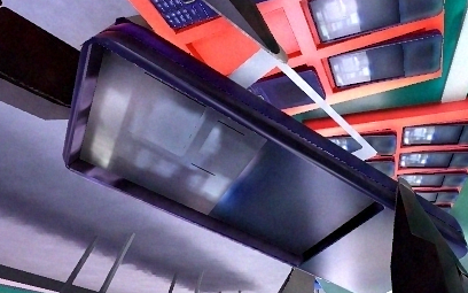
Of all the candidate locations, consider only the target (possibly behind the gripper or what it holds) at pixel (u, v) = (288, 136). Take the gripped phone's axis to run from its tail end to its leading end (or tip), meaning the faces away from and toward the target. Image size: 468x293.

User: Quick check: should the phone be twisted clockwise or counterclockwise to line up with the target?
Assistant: clockwise

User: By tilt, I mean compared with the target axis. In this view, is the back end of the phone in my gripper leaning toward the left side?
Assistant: Yes

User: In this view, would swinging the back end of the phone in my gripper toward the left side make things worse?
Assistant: Yes

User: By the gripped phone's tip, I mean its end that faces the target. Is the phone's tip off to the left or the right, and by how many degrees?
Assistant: The right, 5°

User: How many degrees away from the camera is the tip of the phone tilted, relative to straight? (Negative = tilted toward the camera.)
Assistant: 12°

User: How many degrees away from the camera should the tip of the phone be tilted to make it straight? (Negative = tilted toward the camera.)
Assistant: -12°

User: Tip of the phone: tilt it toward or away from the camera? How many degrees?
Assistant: Toward, 12°
